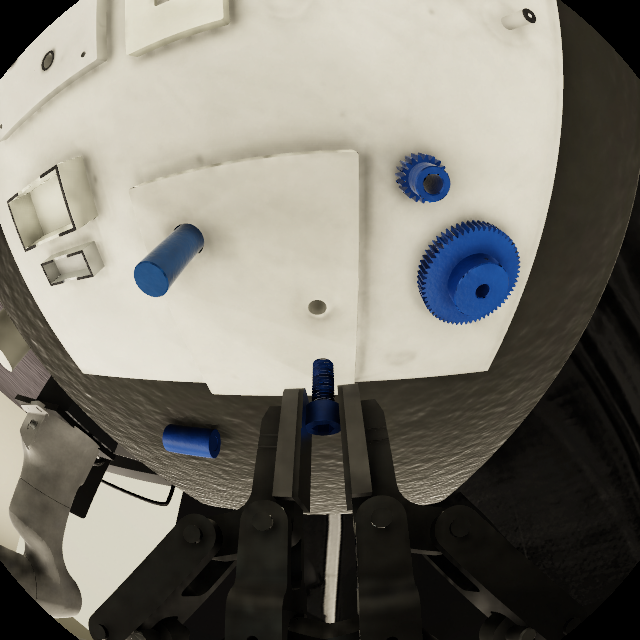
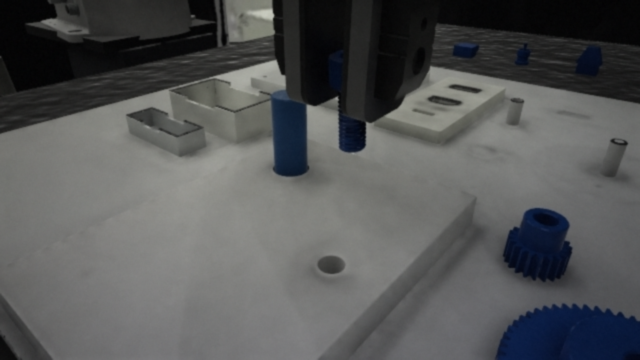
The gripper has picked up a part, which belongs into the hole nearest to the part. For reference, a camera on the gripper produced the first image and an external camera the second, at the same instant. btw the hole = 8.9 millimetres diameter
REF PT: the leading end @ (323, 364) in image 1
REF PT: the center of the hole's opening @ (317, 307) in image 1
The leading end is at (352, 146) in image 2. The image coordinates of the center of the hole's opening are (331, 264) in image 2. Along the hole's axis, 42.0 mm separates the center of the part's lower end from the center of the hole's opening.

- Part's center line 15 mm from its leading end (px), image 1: (323, 398)
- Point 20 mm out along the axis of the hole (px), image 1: (316, 334)
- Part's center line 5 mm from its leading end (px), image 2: (352, 131)
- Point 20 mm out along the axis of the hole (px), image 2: (332, 213)
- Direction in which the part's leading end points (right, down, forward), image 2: [0.04, 0.85, 0.53]
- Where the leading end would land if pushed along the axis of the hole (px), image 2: (347, 260)
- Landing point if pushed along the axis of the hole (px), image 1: (323, 299)

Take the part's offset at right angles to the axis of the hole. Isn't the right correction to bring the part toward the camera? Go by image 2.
Yes

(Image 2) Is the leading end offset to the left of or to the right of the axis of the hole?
Right

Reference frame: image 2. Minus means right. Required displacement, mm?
5.4 mm

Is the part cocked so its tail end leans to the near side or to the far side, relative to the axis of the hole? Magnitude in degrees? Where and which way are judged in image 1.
4° to the far side

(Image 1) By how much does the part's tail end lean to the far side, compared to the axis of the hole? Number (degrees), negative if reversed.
4
